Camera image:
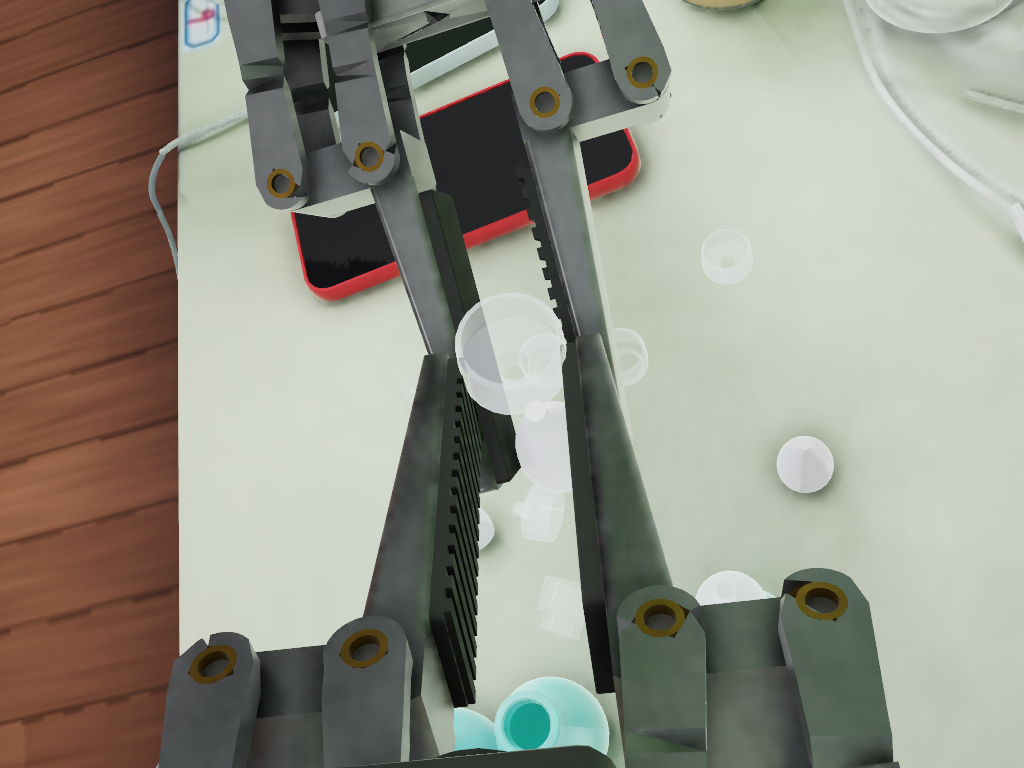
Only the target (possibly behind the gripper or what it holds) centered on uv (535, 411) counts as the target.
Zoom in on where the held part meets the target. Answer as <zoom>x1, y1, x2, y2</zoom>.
<zoom>460, 310, 590, 440</zoom>
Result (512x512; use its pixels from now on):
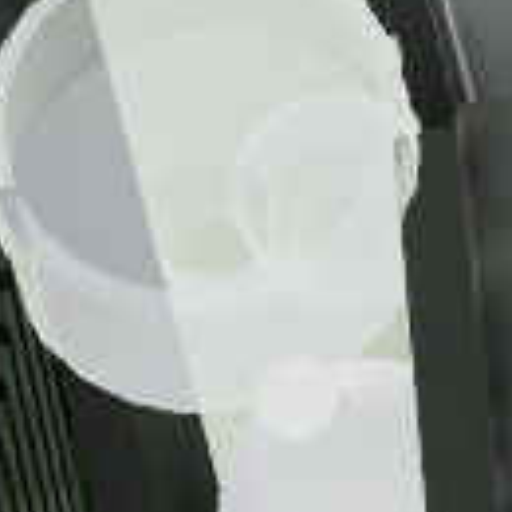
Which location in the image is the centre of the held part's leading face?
(223, 268)
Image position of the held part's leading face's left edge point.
(167, 270)
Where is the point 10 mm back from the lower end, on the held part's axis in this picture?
(205, 182)
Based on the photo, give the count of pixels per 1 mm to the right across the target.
18.6
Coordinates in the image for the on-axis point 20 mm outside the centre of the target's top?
(195, 246)
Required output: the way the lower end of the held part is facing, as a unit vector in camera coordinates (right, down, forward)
[0.08, 0.39, 0.91]
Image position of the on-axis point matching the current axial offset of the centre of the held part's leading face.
(209, 268)
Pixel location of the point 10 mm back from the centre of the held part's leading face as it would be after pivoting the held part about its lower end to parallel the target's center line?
(166, 184)
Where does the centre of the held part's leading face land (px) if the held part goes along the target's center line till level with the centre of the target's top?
(309, 398)
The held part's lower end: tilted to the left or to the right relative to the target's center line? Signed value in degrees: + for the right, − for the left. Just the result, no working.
-10
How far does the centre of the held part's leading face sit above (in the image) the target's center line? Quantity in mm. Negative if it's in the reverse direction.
-0.1
